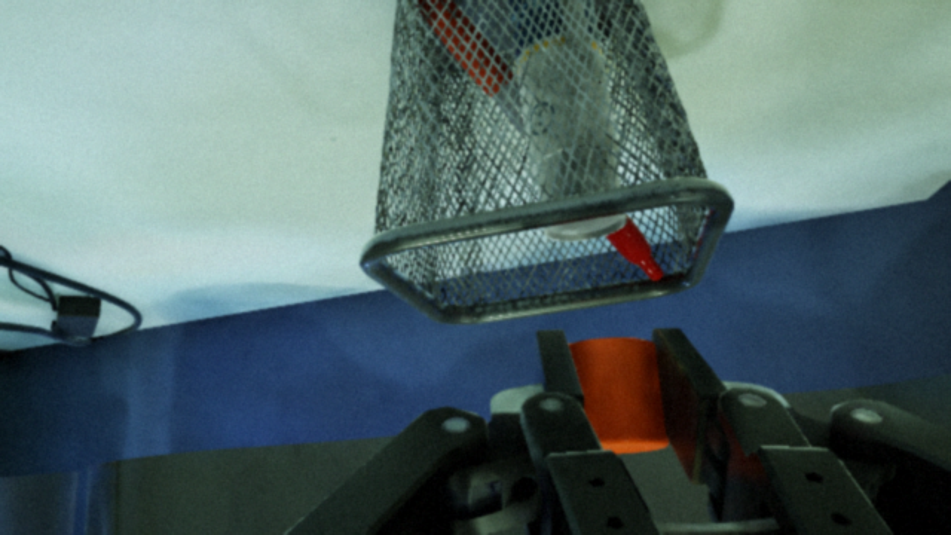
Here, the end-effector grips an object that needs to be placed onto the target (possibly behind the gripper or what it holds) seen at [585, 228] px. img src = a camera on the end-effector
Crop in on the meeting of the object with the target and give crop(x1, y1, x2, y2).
crop(380, 60, 820, 500)
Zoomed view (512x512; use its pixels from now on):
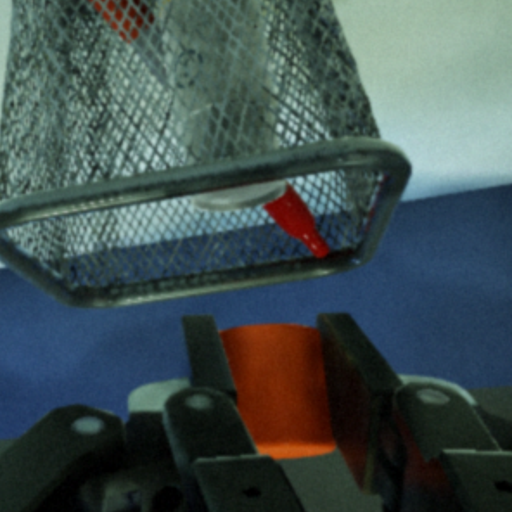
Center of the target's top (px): [238, 196]
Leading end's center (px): [260, 338]
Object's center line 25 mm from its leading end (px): [272, 452]
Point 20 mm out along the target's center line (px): [250, 274]
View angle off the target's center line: 71°
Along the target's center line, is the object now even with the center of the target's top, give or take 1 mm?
No
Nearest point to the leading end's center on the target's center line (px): [261, 341]
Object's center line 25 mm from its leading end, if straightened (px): [279, 452]
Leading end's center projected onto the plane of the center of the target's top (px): [237, 191]
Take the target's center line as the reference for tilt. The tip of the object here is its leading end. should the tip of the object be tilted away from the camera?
no
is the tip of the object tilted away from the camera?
yes
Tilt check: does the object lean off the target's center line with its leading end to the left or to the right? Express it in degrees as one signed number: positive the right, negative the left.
3
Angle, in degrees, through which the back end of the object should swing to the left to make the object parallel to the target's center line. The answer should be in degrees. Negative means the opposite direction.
-3
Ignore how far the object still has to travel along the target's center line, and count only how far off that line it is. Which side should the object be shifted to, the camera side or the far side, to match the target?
The far side, 3.8 mm.
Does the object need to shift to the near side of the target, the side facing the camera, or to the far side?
far
